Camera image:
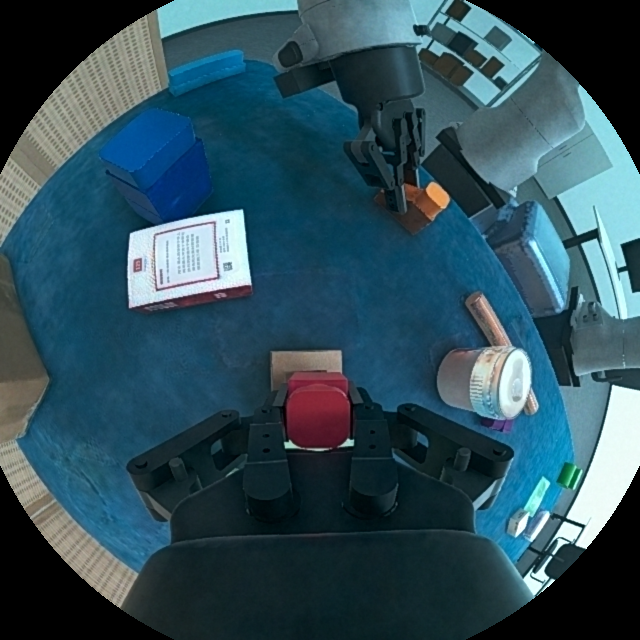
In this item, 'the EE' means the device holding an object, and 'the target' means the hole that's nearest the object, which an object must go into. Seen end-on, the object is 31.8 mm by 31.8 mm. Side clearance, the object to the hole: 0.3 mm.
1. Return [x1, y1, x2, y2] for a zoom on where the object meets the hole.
[270, 300, 430, 460]
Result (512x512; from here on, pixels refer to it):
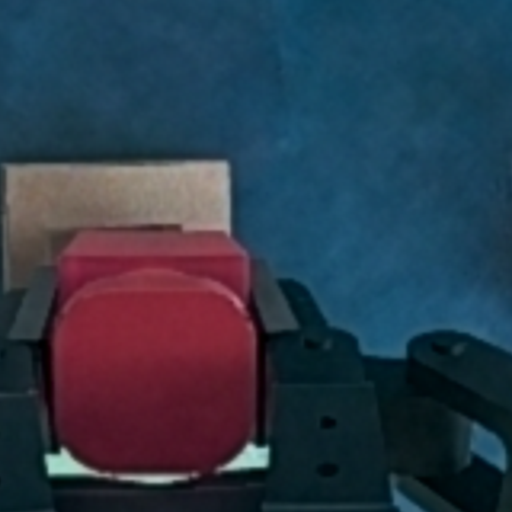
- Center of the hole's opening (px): [115, 295]
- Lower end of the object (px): [153, 303]
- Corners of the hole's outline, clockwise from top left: [43, 229], [181, 223], [184, 356], [48, 366]
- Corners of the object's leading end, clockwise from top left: [78, 230], [227, 230], [226, 372], [80, 373]
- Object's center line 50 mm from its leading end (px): [154, 369]
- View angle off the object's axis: 11.7°
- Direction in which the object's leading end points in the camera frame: [-0.01, 0.11, 0.99]

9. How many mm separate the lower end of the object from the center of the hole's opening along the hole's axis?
Hard to tell from nearly end-on: about 1 to 20 mm. A look from the side would help.
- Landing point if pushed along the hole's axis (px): [138, 291]
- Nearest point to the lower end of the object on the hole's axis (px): [128, 308]

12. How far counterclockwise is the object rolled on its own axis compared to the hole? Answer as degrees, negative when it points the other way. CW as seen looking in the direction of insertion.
-1.3

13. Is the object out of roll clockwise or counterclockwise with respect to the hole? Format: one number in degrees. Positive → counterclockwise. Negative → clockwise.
-1.3

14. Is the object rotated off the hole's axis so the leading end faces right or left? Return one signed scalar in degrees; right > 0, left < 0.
12.8

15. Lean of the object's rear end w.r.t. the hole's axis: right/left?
Left

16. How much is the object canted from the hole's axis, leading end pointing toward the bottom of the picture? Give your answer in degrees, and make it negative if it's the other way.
-0.6
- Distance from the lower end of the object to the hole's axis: 6 mm
